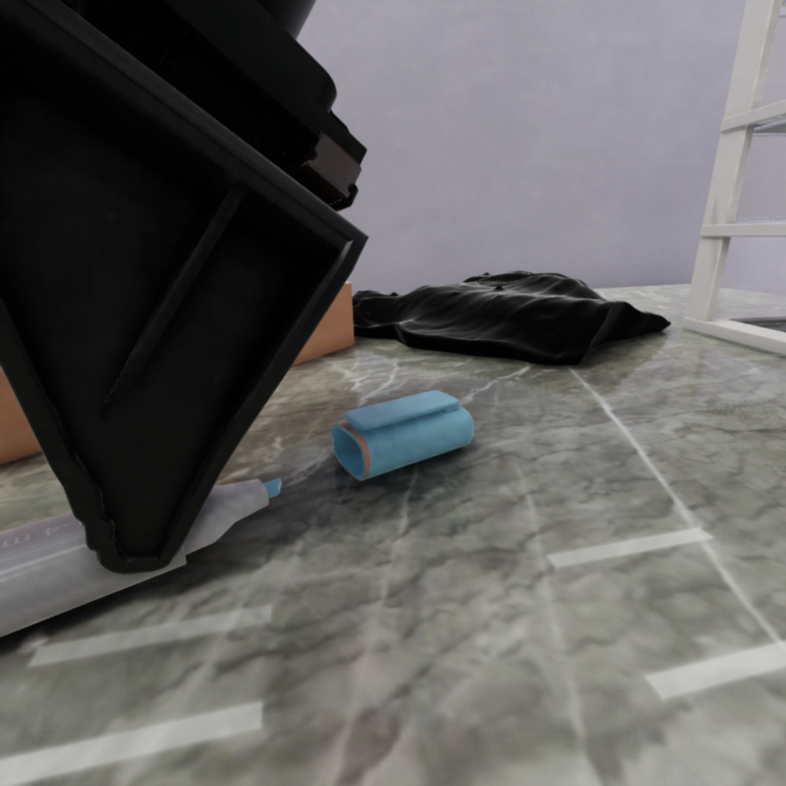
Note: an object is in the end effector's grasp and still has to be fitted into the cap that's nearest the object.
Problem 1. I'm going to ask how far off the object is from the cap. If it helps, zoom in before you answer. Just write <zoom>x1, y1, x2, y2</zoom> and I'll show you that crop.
<zoom>150, 280, 450, 580</zoom>
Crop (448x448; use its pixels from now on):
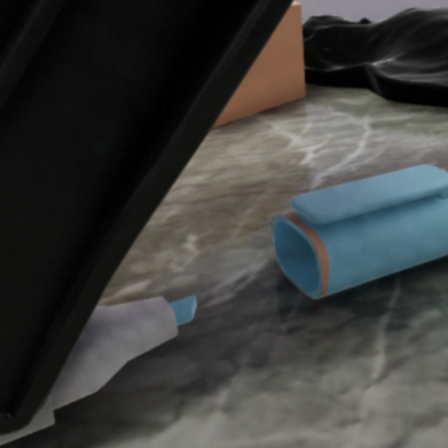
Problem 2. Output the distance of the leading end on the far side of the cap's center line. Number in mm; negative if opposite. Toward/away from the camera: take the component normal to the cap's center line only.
-8.4
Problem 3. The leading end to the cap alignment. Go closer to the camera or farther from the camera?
farther
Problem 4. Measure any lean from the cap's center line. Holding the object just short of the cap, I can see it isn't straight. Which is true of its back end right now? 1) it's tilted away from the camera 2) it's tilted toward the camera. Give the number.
2
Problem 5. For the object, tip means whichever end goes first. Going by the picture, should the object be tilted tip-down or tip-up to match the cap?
tip-down
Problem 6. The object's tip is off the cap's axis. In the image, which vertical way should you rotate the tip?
Down
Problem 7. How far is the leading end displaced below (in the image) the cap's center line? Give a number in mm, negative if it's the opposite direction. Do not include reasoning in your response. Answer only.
3.4
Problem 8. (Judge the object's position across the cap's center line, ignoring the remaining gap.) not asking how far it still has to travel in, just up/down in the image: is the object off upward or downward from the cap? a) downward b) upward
a
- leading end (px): (198, 302)
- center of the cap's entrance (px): (295, 255)
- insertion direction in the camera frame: [0.85, -0.20, 0.49]
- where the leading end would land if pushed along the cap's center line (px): (314, 267)
